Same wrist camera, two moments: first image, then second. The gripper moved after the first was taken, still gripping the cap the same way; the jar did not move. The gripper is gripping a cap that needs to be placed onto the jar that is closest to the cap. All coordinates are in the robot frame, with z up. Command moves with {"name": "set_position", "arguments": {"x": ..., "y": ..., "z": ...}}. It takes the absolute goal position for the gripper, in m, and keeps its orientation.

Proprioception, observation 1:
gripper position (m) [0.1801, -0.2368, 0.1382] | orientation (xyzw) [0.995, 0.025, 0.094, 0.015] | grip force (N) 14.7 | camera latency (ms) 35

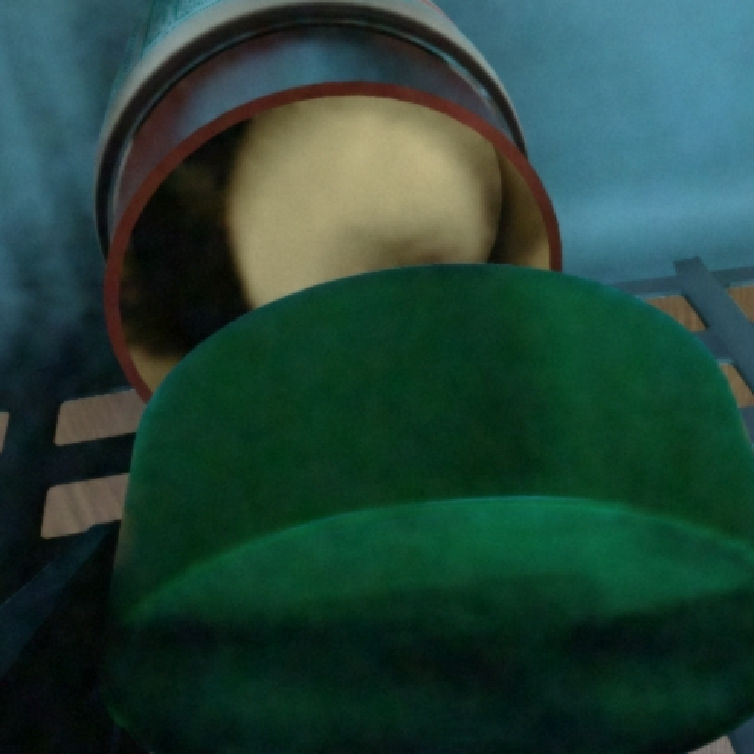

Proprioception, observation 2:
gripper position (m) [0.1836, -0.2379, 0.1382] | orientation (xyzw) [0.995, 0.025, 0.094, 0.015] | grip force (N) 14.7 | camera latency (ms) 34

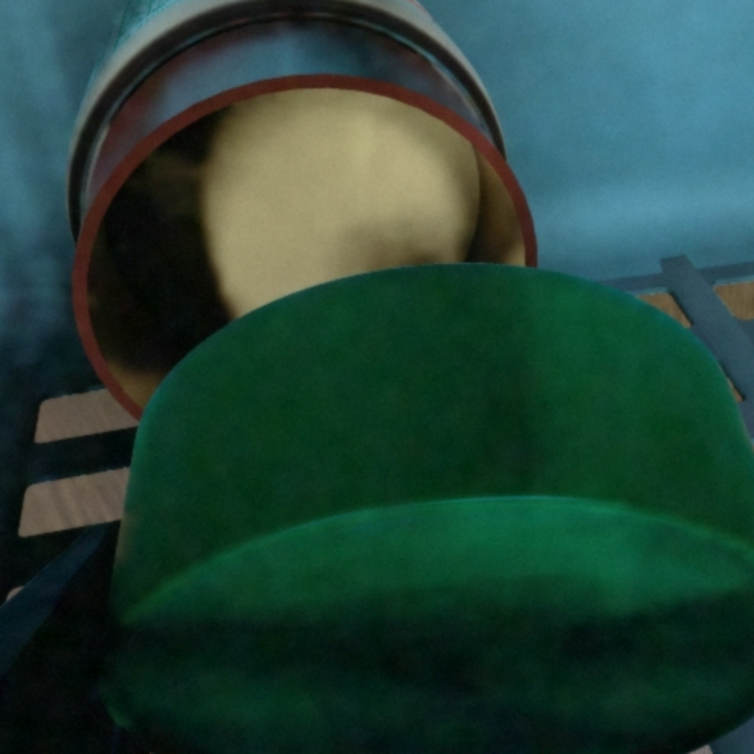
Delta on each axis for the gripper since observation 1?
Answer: [0.0035, -0.0011, 0.0000]

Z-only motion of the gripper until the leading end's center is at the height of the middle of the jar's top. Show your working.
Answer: Now at [0.1836, -0.2379, 0.1382]
Move by [0.0000, 0.0000, -0.0241]
x: 0.1836 + 0.0000 = 0.1836
y: -0.2379 + 0.0000 = -0.2379
z: 0.1382 - 0.0241 = 0.1141
Final answer: {"name": "set_position", "arguments": {"x": 0.1836, "y": -0.2379, "z": 0.1141}}

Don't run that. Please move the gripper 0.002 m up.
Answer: {"name": "set_position", "arguments": {"x": 0.1836, "y": -0.2379, "z": 0.1402}}
